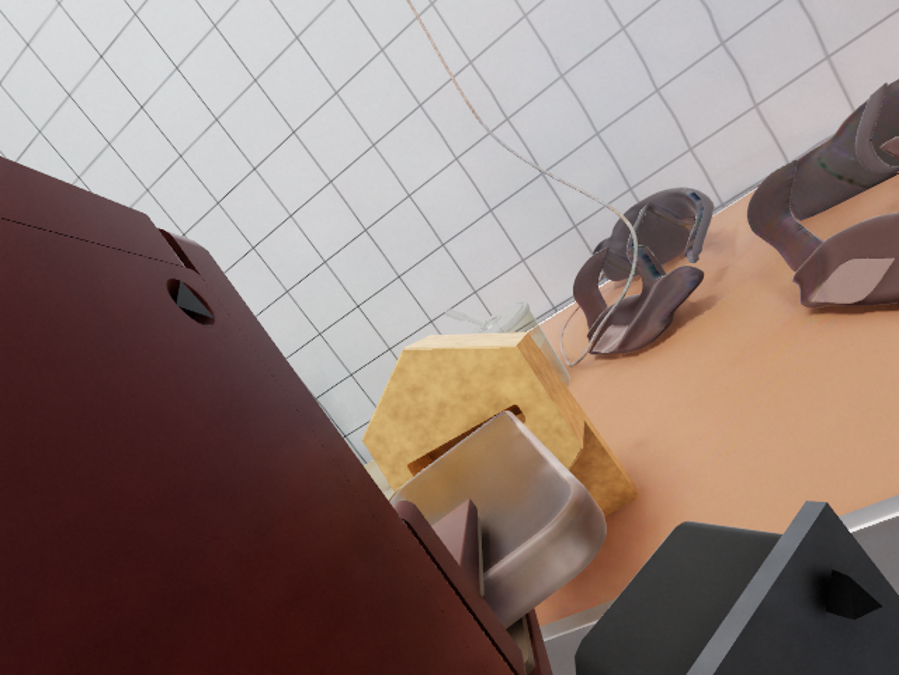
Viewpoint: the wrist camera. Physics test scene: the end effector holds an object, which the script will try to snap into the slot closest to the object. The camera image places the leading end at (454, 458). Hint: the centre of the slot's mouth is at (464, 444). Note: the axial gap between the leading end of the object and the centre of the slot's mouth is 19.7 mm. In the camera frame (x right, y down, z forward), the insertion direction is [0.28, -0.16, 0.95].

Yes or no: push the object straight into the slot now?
No. Swing the object's back end 15° to the left and 11° toward the bottom of the picture, pivoting on its leading end. Turn it 4° clockwise, as seen from its back end. Then guide it straight in.
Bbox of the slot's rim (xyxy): [406, 403, 528, 482]
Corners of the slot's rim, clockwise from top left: (406, 465), (516, 403), (528, 421), (416, 482)
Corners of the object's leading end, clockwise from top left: (400, 485), (496, 414), (508, 430), (412, 502)
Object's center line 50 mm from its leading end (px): (453, 483)
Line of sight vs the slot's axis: 26°
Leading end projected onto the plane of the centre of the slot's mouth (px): (463, 444)
